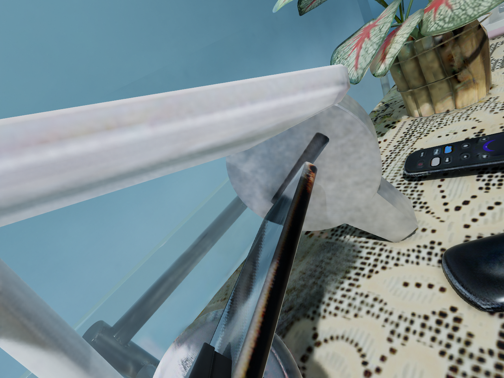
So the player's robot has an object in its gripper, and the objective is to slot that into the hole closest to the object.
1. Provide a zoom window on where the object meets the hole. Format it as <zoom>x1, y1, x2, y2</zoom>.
<zoom>160, 70, 460, 370</zoom>
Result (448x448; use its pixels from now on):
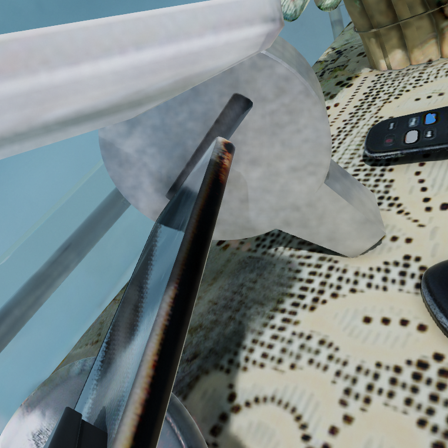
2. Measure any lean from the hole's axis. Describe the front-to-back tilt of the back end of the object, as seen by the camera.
Leaning away from the camera
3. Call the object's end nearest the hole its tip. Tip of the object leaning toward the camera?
Yes
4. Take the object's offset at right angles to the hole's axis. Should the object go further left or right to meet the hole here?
right
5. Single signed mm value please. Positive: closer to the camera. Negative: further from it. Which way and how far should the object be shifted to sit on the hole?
11
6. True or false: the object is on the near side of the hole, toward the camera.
False
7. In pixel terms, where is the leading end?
(192,183)
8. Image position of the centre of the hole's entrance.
(204,155)
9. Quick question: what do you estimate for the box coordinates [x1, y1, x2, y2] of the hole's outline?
[167, 93, 249, 204]
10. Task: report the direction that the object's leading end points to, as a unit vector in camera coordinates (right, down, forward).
[0.33, -0.61, 0.72]
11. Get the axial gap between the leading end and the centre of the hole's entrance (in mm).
14 mm
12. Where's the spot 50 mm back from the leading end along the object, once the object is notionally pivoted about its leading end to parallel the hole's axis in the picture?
(171,247)
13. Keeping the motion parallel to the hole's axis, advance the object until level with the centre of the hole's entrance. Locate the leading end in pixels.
(196,170)
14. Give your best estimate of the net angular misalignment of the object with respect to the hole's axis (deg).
5°
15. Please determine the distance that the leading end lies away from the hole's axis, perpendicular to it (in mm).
11 mm
